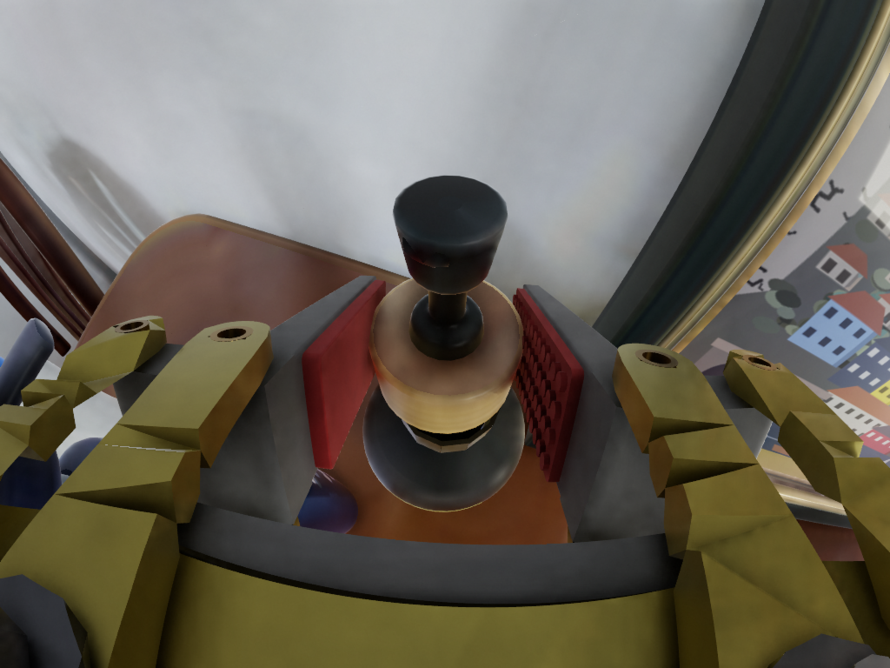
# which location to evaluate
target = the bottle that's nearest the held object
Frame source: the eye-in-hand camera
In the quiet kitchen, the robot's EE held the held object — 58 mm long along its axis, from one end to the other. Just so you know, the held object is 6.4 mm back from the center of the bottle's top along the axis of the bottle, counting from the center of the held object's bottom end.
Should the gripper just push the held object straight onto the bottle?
No. Tilt the held object's top 10° towards the camera, pivoting on its bottom. Move the held object 2 mm right and 4 mm towards the camera. Then push it straight on.
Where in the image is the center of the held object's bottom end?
(445, 372)
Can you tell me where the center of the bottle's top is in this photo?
(449, 392)
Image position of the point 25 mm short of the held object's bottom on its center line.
(446, 320)
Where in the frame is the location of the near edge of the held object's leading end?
(436, 435)
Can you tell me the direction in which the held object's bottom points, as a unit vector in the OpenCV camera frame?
[-0.02, 0.55, 0.83]
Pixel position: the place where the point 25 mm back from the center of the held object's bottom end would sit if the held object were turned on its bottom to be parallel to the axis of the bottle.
(448, 337)
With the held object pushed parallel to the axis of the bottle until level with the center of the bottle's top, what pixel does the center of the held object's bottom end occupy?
(444, 379)
